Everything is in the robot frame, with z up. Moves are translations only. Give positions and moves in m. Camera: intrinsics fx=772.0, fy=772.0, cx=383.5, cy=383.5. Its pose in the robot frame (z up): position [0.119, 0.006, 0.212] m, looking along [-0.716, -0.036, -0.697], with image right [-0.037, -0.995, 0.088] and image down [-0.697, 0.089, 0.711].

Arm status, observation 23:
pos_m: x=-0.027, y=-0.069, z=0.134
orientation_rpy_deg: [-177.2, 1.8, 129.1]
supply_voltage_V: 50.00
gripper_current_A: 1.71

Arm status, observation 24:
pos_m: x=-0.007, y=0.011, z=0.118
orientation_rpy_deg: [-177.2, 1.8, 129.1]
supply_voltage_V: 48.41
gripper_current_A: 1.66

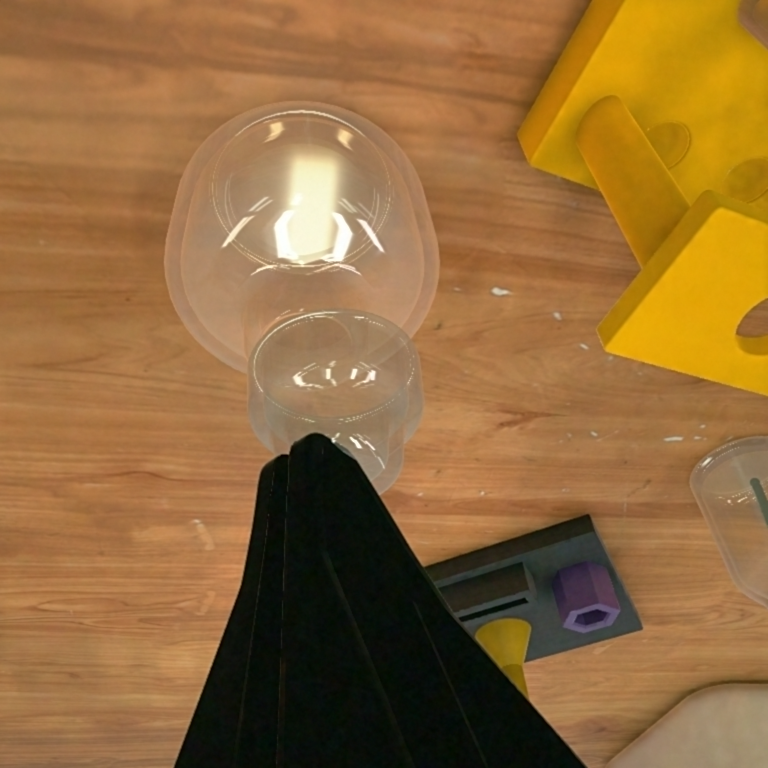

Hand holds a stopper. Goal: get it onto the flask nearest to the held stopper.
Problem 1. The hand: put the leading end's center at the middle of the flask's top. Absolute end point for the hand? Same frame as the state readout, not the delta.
x=-0.015, y=0.018, z=0.104

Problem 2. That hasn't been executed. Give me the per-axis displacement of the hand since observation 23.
x=0.020, y=0.080, z=-0.016

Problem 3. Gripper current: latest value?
1.66 A

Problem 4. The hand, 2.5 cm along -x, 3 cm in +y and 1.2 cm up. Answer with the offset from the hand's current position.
x=-0.025, y=0.030, z=0.012
